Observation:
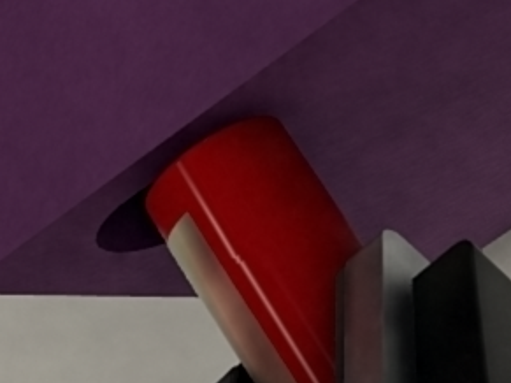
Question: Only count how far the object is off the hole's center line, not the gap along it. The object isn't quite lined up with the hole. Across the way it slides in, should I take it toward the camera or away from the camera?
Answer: away
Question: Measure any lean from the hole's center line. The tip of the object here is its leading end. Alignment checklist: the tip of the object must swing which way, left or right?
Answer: right
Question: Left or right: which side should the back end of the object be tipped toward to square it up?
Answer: Left
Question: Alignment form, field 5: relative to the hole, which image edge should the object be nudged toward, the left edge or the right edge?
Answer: Left edge
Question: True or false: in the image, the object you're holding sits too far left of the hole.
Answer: False
